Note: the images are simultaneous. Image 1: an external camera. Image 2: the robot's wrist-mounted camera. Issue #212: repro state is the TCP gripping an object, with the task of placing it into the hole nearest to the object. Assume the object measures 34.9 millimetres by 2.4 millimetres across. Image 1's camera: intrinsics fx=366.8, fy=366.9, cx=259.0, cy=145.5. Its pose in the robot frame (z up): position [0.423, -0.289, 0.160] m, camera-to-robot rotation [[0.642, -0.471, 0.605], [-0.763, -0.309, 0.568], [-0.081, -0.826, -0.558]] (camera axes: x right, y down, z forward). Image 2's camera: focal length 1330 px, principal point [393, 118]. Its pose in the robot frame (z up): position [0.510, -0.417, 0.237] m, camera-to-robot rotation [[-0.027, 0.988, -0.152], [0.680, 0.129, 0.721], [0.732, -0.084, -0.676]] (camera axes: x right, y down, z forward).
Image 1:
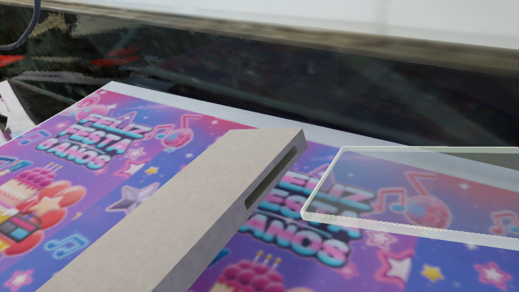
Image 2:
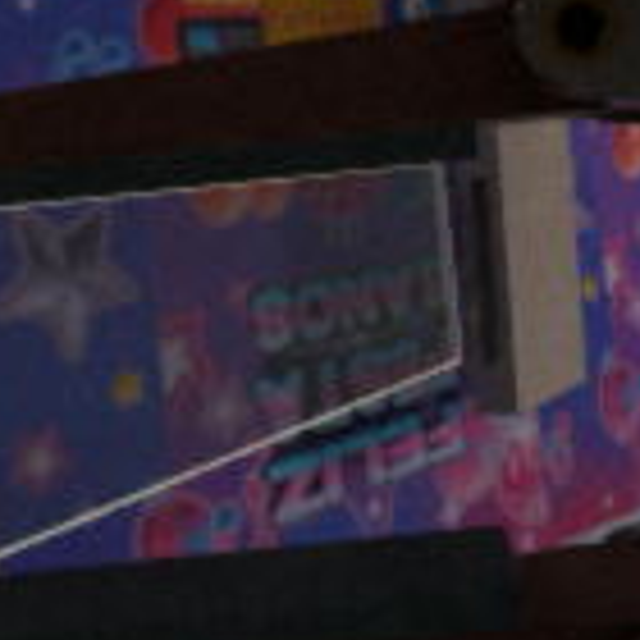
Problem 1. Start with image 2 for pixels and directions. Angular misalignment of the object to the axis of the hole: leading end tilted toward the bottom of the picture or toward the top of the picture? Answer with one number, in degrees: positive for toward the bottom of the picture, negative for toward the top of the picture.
-0.6
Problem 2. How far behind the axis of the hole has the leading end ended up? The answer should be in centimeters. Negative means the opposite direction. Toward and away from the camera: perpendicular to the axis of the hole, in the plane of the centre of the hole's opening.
-0.35
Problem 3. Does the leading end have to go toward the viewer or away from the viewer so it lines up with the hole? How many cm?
0.35 cm away
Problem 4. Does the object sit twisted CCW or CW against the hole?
It sits twisted 1.7° CCW.
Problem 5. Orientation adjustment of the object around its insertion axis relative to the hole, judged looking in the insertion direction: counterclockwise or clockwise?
clockwise
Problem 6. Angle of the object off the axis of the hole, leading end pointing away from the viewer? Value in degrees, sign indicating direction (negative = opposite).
-0.8
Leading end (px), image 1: [322, 178]
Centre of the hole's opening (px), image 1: [273, 174]
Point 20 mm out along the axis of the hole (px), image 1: [324, 177]
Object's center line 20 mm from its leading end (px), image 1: [389, 182]
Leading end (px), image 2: [447, 260]
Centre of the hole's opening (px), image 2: [485, 272]
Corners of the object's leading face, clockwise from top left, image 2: [430, 160], [443, 159], [464, 361], [452, 361]
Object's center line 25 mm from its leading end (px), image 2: [378, 278]
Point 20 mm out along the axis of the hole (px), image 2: [439, 284]
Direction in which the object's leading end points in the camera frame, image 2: [0.46, -0.02, 0.89]
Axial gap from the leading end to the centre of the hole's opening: 2.19 cm
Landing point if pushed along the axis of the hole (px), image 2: [496, 249]
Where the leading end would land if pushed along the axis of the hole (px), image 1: [264, 174]
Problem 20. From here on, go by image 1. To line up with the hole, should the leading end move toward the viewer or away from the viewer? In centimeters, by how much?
0.51 cm away
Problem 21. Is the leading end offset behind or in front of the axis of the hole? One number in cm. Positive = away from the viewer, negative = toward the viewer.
-0.51
